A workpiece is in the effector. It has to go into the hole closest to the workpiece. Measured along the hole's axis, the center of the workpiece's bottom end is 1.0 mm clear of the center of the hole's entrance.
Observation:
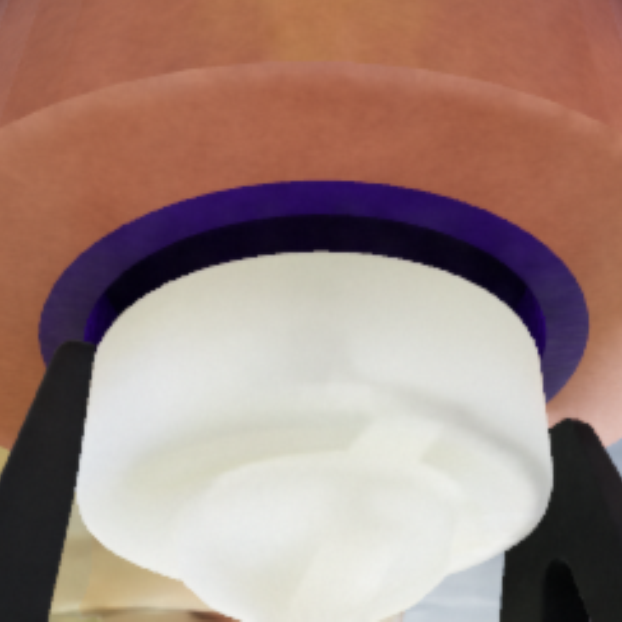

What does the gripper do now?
Shift the workpiece 3 mm nearer to the camera. Then slide it straight in.

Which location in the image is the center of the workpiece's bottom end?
(317, 378)

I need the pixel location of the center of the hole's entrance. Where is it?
(317, 360)

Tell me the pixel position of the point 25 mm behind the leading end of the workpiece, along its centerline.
(315, 598)

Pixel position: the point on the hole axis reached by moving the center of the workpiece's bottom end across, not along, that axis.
(317, 368)

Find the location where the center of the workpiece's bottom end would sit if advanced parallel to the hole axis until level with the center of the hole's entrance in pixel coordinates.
(317, 371)

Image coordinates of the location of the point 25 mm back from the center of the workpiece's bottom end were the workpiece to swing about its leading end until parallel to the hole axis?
(314, 598)
